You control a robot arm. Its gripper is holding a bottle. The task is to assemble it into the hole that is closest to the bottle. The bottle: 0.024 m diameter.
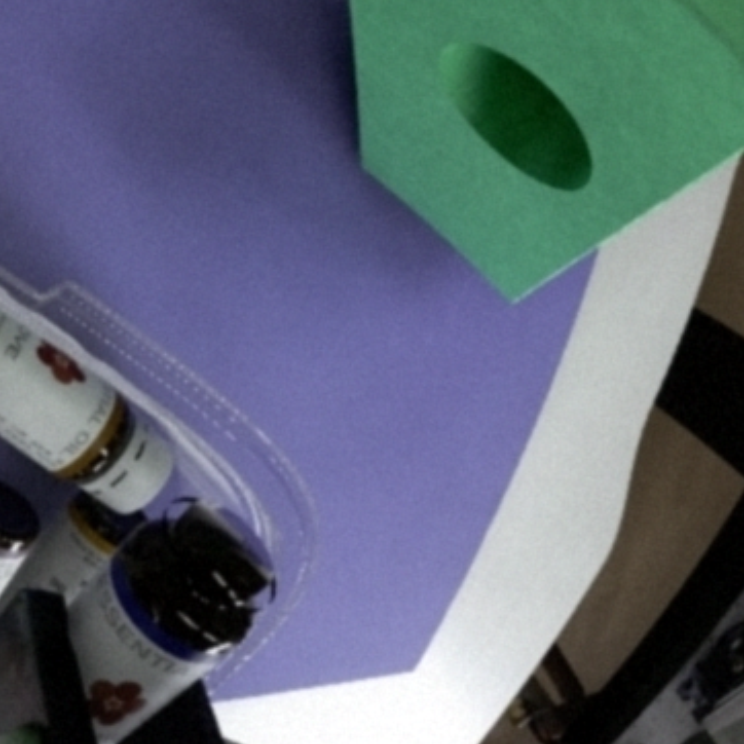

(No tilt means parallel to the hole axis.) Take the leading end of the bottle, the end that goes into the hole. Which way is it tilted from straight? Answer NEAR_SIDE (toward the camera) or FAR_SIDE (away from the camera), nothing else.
NEAR_SIDE
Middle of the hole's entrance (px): (513, 118)
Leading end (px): (231, 542)
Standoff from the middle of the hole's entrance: 71.5 mm
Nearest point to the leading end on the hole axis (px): (157, 483)
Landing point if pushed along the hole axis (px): (576, 198)
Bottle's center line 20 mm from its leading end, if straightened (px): (144, 627)
